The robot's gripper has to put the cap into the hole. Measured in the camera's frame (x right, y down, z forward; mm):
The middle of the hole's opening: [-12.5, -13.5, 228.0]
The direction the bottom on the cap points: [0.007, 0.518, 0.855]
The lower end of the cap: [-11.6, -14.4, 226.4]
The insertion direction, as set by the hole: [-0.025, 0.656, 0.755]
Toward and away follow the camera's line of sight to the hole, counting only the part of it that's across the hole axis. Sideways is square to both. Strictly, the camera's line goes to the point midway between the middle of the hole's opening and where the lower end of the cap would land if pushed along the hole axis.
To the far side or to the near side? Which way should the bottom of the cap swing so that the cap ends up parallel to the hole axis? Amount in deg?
Near side, 10°

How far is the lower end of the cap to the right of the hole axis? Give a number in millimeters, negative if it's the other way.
0.7

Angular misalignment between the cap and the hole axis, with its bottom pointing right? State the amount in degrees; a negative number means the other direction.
2
